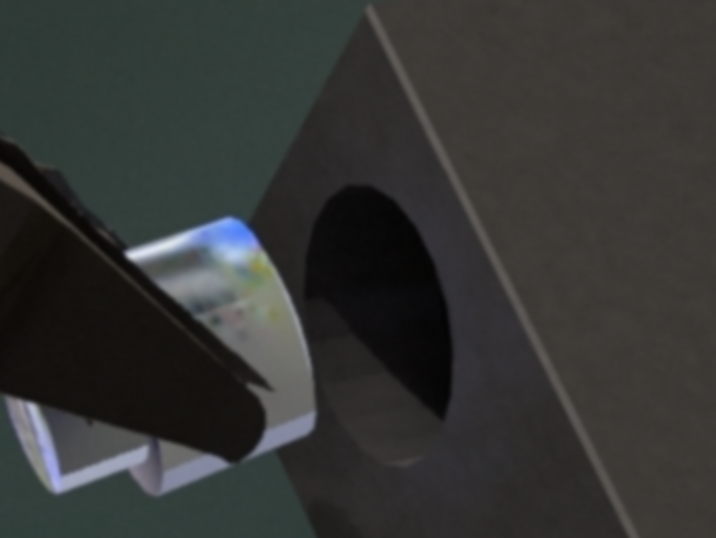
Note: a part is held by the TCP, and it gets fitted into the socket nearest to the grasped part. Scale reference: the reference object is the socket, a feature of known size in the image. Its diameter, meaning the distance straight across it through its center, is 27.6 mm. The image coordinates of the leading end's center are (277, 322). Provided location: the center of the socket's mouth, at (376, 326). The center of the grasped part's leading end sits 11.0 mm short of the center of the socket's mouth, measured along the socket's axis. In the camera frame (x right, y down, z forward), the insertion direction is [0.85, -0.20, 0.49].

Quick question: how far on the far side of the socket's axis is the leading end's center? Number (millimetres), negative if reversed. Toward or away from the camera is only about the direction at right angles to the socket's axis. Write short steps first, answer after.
Leading end at (277, 322), socket at (376, 326)
Gap along the axis ≈ 11.0 mm
Pushed straight in, it lands at (375, 304)
Its miss has a component of 2.9 px closer to the camera
Scale that way ≈ 5.11 px/mm
Offset = 2.9 / 5.11 = 0.6 mm
Answer: -0.6

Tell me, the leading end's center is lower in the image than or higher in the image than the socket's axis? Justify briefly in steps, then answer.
Leading end at (277, 322), socket at (376, 326)
Gap along the axis ≈ 11.0 mm
Pushed straight in, it lands at (375, 304)
Its miss has a component of 21.3 px up in the image
Scale that way ≈ 10.32 px/mm
Offset = 21.3 / 10.32 = 2.1 mm
Answer: higher

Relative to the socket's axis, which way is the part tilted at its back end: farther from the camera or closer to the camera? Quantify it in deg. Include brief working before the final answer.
If it were straight, the part would be seen about 61° from end-on
It's seen about 76° from end-on
Its back end leans 76 - 61 = 15° farther from the camera, so its leading end points closer to the camera
Answer: farther, 15°

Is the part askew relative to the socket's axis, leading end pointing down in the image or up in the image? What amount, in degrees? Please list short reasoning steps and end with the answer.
Leading end at (277, 322)
20 mm back along its center line: (85, 393)
If it were straight, that would be at (93, 357)
The difference has a component of 33.6 px down in the image
At about 10.62 px/mm, that's 33.6 / 10.62 = 3.2 mm
Its back end leans asin(3.2 / 20) = 9° that way, so its leading end points up in the image
Answer: up, 9°
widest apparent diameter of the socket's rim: 283 px
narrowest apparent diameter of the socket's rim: 140 px
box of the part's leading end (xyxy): [231, 214, 324, 430]
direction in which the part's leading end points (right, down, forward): [0.90, -0.35, 0.25]
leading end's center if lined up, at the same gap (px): (278, 344)
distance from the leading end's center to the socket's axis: 2.1 mm
